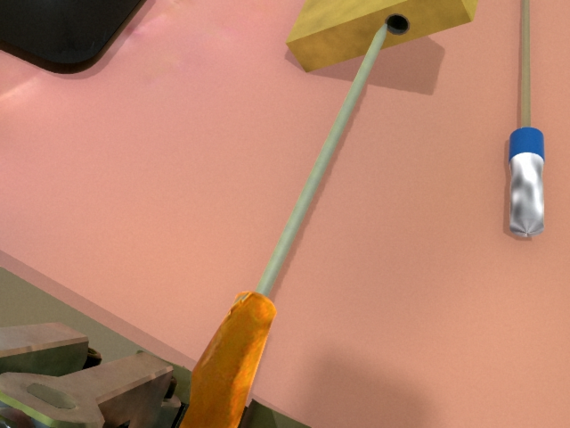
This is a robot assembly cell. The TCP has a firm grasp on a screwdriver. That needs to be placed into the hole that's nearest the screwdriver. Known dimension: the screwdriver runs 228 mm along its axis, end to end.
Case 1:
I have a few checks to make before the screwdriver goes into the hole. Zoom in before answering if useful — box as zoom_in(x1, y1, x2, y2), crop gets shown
zoom_in(330, 0, 430, 100)
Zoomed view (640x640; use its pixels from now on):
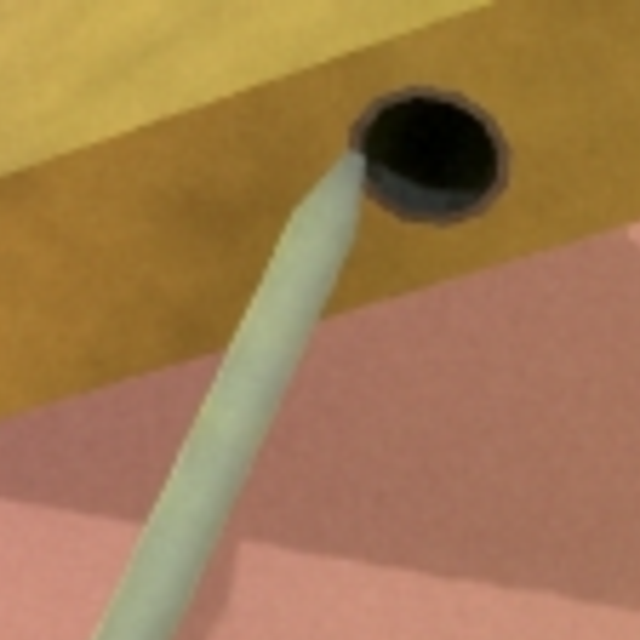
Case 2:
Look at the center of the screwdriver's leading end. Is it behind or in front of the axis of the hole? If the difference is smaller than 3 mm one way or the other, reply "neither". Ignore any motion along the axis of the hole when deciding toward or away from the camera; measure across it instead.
neither
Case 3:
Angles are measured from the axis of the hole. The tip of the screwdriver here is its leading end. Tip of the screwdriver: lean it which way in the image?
Left
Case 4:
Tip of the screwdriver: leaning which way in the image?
Right
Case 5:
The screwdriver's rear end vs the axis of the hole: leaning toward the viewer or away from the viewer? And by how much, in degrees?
2 deg toward
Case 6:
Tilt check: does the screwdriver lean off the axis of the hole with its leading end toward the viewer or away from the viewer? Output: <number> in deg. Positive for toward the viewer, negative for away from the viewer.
-2
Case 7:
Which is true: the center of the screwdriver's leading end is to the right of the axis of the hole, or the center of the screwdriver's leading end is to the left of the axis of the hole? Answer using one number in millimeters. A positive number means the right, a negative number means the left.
-4
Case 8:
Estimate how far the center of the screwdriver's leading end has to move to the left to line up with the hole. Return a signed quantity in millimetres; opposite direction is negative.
-4
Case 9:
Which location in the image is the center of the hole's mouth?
[428, 157]
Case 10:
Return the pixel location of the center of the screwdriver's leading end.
[353, 161]
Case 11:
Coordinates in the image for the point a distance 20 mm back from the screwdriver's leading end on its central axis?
[266, 348]
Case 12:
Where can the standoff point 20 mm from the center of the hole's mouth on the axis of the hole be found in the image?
[359, 356]
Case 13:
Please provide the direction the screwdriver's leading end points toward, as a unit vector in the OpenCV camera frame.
[0.36, -0.75, 0.56]
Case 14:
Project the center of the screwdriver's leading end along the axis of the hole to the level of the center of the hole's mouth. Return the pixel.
[366, 127]
